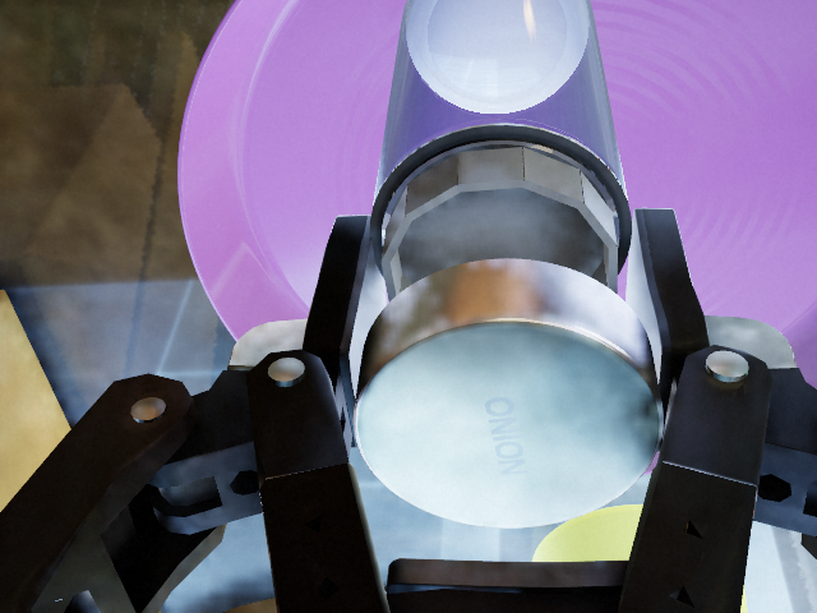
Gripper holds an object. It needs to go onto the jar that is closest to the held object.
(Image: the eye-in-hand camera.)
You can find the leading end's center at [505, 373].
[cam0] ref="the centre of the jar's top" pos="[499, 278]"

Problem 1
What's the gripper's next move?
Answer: Move the object 0.7 mm left and 6.1 mm toward the camera. Then guide it straight on.
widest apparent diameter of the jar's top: 237 px
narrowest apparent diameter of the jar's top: 182 px
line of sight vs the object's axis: 44 degrees
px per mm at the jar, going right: 6.4
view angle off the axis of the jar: 40 degrees
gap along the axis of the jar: 15.0 mm
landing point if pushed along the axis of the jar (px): [504, 307]
